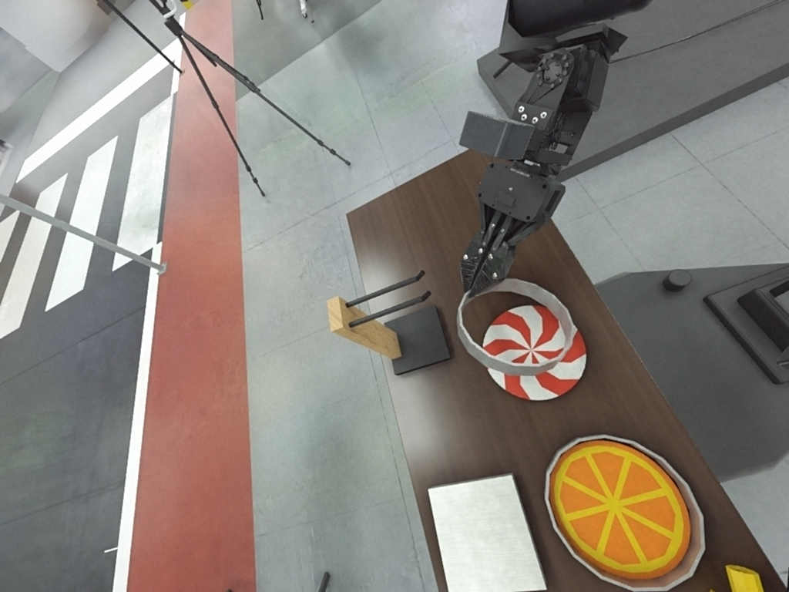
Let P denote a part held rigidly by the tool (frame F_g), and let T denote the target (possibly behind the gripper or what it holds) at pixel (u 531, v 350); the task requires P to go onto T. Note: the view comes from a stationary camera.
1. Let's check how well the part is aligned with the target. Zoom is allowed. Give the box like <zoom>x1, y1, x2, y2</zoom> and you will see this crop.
<zoom>410, 240, 630, 460</zoom>
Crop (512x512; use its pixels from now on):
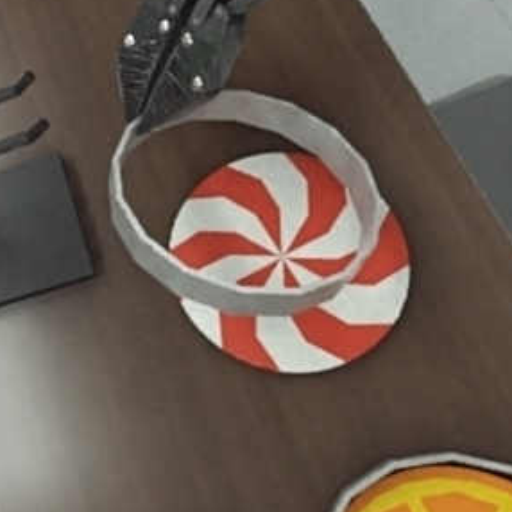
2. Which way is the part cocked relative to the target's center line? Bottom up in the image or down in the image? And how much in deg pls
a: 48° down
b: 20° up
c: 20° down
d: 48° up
c
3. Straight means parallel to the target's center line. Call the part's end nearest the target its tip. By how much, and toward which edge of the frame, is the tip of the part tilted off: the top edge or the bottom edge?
20° toward the bottom edge
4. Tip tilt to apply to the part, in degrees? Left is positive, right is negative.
-18°
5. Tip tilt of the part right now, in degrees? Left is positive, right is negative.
+18°
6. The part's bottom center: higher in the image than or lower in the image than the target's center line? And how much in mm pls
higher, 24.1 mm
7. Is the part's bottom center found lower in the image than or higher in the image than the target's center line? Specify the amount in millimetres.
higher, 24.1 mm
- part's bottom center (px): x=233, y=205
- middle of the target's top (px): x=282, y=256
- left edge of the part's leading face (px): x=107, y=195
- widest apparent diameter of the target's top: 241 px
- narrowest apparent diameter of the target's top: 215 px
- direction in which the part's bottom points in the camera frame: [0.05, 0.67, 0.74]
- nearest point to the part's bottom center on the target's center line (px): x=281, y=243
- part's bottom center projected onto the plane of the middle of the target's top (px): x=237, y=221
